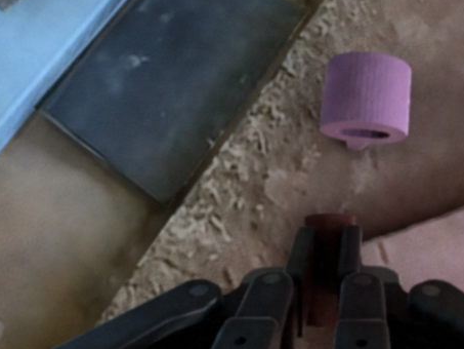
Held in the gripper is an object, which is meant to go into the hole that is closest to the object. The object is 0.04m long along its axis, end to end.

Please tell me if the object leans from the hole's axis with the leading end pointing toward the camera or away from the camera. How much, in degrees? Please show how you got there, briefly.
If it were straight, the object would be seen about 88° from end-on
It's seen about 84° from end-on
Its back end leans 88 - 84 = 4° toward the camera, so its leading end points away from the camera
Final answer: Away, 4°
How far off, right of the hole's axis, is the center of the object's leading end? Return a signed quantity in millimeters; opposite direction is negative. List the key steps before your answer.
Leading end at x=329, y=214, hole at x=363, y=133
Gap along the axis ≈ 35.9 mm
Pushed straight in, it lands at x=338, y=127
Its miss has a component of 24.9 px left
Scale that way ≈ 2.33 px/mm
Offset = 24.9 / 2.33 = 10.7 mm
Final answer: -10.7
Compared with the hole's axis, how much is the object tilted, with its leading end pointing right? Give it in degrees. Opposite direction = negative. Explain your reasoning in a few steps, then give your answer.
Leading end at x=329, y=214
30 mm back along its center line: x=328, y=296
If it were straight, that would be at x=321, y=295
The difference has a component of 6.6 px right
At about 2.66 px/mm, that's 6.6 / 2.66 = 2.5 mm
Its back end leans asin(2.5 / 30) = 5° that way, so its leading end points left
Final answer: -5
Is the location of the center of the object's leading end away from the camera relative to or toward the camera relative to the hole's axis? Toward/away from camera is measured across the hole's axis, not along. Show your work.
Leading end at x=329, y=214, hole at x=363, y=133
Gap along the axis ≈ 35.9 mm
Pushed straight in, it lands at x=338, y=127
Its miss has a component of 3.9 px toward the camera
Scale that way ≈ 0.56 px/mm
Offset = 3.9 / 0.56 = 7.0 mm
Final answer: Toward
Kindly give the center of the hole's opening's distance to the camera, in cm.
17.9 cm
